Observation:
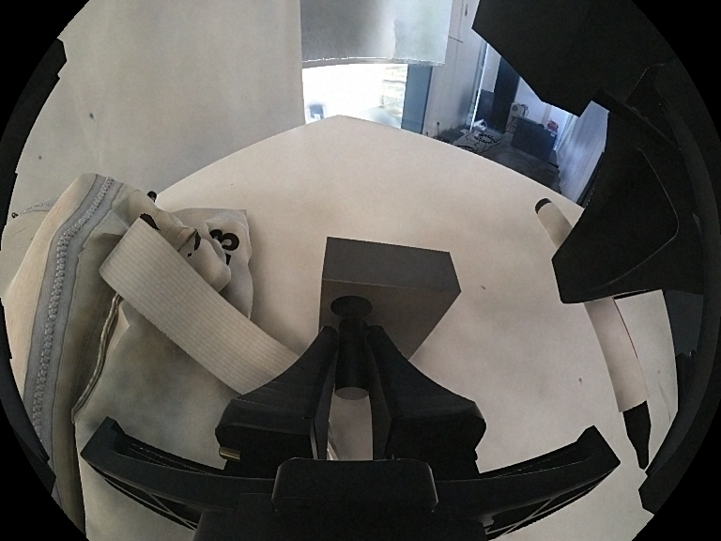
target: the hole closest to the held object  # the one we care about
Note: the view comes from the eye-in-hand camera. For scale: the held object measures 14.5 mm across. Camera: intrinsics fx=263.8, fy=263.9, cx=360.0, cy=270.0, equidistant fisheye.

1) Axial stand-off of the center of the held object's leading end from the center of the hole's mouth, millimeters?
3.5 mm

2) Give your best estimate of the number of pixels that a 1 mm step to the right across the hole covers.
2.2

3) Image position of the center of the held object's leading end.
(352, 326)

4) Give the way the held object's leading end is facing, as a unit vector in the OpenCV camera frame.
[0.00, -0.64, 0.77]

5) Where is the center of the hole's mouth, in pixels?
(351, 307)

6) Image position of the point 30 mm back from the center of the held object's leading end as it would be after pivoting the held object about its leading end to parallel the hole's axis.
(351, 386)

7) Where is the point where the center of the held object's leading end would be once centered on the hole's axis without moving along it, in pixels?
(351, 314)

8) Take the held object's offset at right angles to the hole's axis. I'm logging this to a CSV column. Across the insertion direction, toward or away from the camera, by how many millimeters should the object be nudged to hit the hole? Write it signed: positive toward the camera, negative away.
11.3

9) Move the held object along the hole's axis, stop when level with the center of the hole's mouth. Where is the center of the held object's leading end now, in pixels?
(353, 320)

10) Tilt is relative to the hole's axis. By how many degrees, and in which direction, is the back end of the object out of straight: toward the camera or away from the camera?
8.7°, toward the camera

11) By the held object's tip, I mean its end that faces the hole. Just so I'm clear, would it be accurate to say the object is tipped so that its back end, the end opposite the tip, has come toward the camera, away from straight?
Yes
